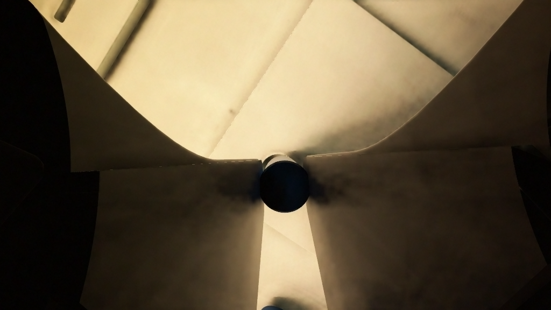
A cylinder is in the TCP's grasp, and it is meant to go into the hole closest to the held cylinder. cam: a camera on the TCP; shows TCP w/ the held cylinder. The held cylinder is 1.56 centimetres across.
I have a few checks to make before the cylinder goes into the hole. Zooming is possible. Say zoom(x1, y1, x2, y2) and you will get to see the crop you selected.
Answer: zoom(230, 110, 340, 220)
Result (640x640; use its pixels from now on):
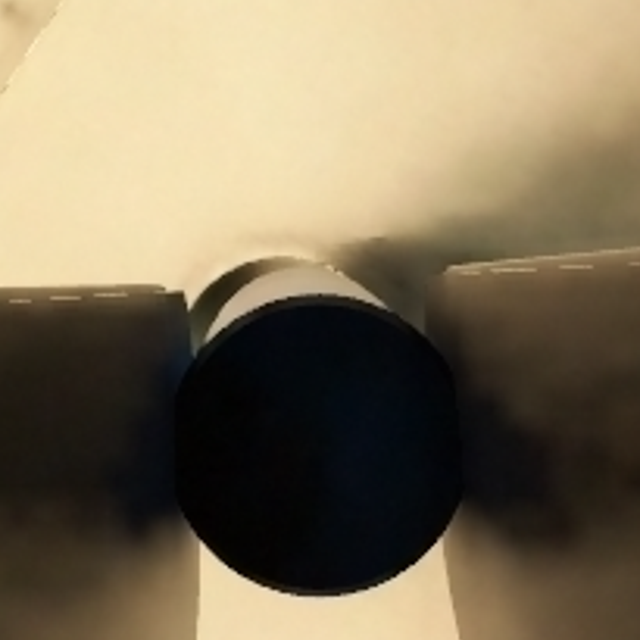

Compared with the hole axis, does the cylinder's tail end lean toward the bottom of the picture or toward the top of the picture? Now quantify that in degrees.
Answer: up, 6°

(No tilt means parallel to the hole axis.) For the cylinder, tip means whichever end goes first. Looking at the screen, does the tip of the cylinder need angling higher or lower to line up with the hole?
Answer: Higher

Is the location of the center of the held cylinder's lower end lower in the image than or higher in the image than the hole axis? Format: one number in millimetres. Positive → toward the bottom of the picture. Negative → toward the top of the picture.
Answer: -0.3

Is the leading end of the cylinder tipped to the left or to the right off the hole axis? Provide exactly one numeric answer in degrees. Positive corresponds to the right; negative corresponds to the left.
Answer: +1

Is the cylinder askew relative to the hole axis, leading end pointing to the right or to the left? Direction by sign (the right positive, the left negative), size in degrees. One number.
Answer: +1

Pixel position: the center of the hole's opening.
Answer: [282, 362]

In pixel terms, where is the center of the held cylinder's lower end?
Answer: [302, 365]

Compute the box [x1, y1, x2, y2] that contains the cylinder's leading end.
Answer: [204, 267, 400, 462]

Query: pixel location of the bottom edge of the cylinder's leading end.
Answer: [302, 463]

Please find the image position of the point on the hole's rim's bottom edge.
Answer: [282, 467]

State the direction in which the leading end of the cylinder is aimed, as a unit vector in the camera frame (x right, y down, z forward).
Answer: [0.00, -0.03, 1.00]

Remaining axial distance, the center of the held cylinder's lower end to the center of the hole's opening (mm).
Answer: Can't tell exactly when looking along the axis: roughly 0 to 8 mm. A side view would help.

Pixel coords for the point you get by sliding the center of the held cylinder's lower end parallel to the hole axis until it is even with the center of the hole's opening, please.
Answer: [301, 359]
